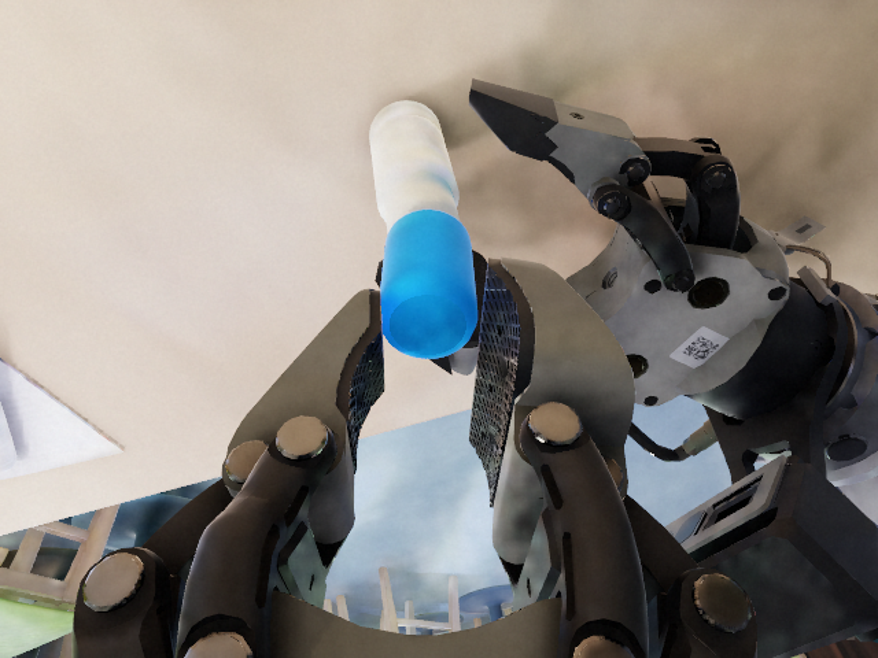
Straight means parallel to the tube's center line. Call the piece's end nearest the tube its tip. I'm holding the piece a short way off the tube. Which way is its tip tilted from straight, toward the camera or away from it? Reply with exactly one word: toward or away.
away
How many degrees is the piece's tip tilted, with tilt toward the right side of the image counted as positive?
6°
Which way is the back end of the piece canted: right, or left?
It's canted left.
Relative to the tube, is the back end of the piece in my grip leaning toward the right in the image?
No
